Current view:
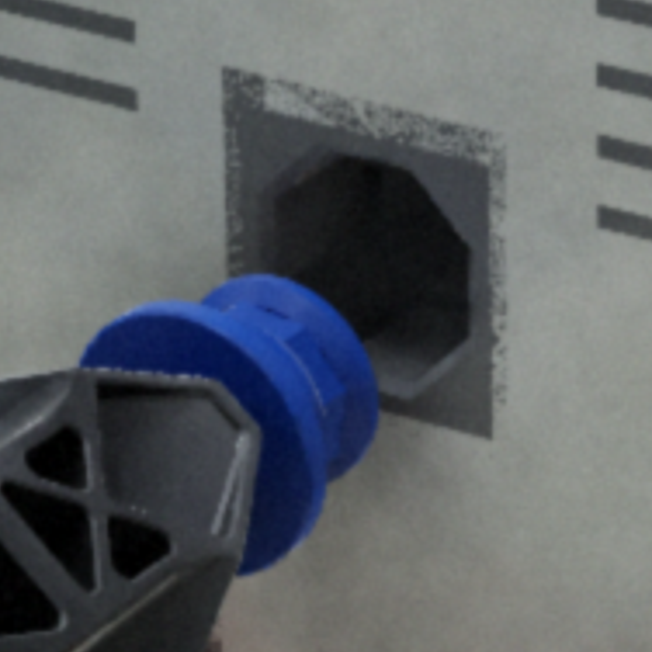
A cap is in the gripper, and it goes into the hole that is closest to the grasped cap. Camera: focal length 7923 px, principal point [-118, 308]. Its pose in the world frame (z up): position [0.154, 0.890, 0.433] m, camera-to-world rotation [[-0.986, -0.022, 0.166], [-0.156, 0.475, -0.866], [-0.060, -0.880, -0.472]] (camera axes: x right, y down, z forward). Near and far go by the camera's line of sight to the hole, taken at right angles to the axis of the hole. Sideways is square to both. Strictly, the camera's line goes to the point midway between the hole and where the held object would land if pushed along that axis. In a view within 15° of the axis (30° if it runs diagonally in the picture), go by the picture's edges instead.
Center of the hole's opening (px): [365, 269]
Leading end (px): [298, 368]
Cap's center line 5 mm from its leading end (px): [263, 393]
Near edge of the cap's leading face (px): [365, 326]
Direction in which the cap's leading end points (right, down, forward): [0.59, -0.39, 0.71]
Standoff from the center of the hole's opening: 7.6 mm
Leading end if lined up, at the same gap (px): [312, 303]
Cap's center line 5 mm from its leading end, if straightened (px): [262, 391]

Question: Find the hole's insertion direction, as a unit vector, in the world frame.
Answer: [-0.46, -0.88, -0.06]

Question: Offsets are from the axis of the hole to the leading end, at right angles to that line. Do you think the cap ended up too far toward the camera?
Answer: No

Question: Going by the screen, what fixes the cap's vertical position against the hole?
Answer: Bring it higher

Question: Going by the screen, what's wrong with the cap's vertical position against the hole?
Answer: It's low

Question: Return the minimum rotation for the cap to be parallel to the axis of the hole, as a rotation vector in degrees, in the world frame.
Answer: [2, -1, -1]
